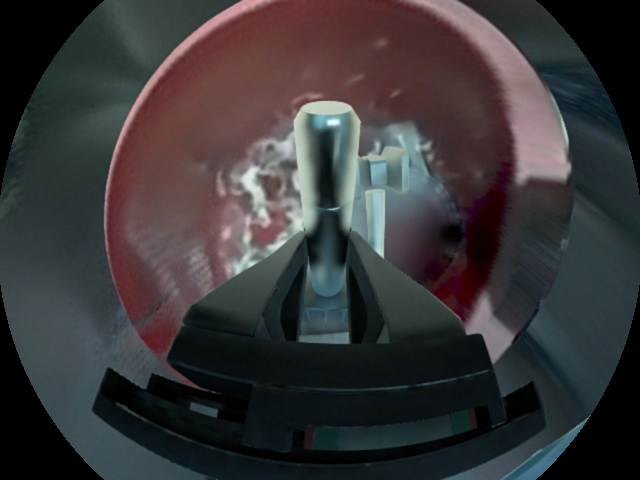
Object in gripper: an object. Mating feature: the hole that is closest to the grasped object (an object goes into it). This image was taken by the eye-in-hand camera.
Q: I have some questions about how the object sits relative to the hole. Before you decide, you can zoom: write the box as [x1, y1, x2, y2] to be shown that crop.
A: [140, 40, 480, 380]
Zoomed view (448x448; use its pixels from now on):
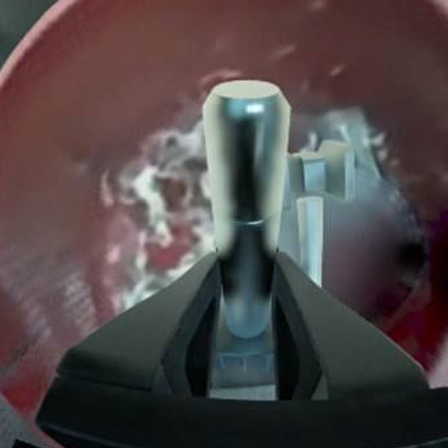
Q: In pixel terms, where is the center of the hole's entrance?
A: [251, 363]
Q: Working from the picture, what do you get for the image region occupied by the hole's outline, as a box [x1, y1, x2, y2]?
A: [208, 337, 296, 389]
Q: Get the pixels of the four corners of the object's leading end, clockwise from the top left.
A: [208, 329], [288, 334], [287, 374], [202, 368]
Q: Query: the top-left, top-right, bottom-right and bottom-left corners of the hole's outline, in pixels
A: [208, 343], [289, 337], [296, 382], [210, 389]
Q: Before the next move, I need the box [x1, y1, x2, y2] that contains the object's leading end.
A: [202, 329, 288, 374]
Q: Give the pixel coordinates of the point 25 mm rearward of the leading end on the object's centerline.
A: [246, 332]
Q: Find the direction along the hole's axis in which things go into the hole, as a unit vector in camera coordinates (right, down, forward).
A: [0.01, 0.58, 0.81]
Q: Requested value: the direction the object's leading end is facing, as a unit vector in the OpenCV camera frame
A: [0.02, 0.63, 0.78]
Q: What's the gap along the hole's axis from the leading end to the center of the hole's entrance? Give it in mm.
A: Hard to tell from this far: probably 5 to 25 mm. A closer look would help.
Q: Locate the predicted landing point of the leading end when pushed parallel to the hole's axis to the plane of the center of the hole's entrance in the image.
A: [245, 362]
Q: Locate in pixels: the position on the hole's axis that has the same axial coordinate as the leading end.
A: [252, 352]
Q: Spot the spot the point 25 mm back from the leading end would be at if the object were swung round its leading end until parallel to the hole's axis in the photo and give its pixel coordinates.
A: [247, 335]
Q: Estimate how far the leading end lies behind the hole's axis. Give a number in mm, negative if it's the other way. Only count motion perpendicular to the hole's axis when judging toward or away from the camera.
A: 0
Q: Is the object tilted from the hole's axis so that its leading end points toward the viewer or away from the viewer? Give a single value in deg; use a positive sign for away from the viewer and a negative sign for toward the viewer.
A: -3
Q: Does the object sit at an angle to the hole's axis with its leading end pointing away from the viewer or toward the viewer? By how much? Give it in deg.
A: toward, 3 degrees
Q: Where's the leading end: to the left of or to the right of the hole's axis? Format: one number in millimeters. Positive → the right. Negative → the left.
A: -4
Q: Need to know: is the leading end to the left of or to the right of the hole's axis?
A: left
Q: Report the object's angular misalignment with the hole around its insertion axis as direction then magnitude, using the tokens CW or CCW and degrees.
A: CW 9
